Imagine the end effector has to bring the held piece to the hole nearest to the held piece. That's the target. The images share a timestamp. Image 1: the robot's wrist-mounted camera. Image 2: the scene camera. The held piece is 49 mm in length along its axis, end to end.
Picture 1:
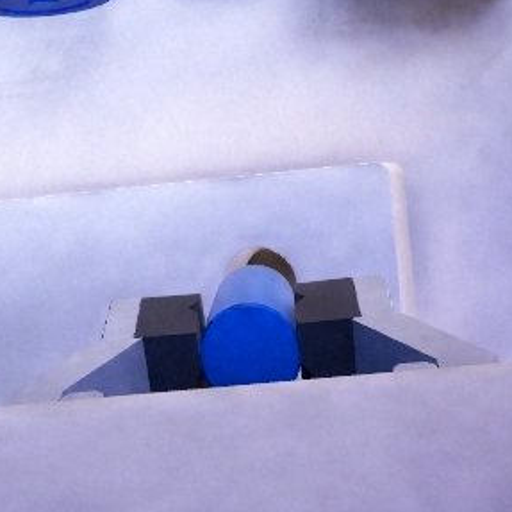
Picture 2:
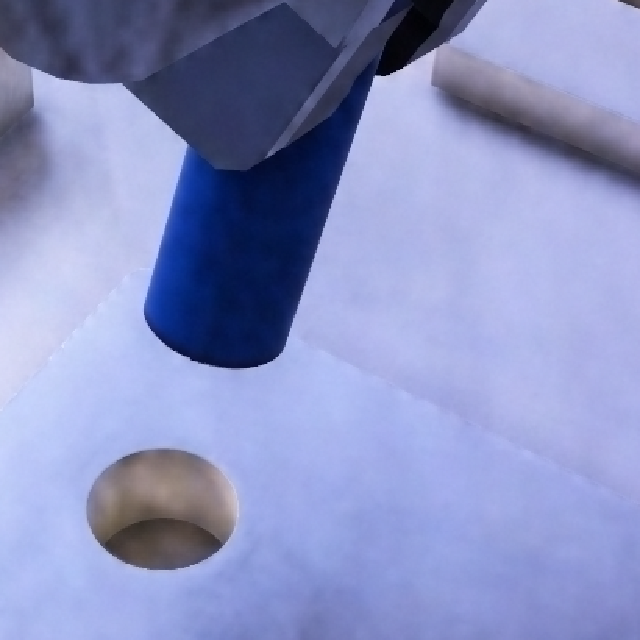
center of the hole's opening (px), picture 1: (258, 287)
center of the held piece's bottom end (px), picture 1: (254, 304)
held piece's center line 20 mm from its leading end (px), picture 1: (253, 322)
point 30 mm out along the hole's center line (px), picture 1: (207, 301)
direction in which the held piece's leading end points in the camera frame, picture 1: [0.07, -0.10, 0.99]
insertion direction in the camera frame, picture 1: [0.39, -0.05, 0.92]
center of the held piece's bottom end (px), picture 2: (213, 327)
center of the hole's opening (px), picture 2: (162, 507)
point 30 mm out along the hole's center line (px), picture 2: (161, 331)
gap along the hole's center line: 24.6 mm
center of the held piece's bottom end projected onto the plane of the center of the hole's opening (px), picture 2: (210, 469)
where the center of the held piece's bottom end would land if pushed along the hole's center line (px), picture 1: (293, 292)
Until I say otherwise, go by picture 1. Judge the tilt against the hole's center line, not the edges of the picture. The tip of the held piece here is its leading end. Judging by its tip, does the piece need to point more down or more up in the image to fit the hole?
down
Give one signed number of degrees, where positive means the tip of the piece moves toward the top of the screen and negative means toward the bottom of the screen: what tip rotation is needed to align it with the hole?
-7.8
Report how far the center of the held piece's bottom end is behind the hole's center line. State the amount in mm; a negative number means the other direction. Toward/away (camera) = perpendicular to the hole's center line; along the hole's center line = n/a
-7.2
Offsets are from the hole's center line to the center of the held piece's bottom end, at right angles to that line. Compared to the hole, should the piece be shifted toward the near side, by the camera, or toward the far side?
Toward the far side, 7.2 mm.
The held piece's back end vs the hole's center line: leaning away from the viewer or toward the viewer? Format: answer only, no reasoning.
toward
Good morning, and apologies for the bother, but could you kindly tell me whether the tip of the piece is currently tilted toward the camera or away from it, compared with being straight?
Away
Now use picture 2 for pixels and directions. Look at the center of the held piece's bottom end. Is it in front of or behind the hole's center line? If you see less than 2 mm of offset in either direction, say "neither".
behind
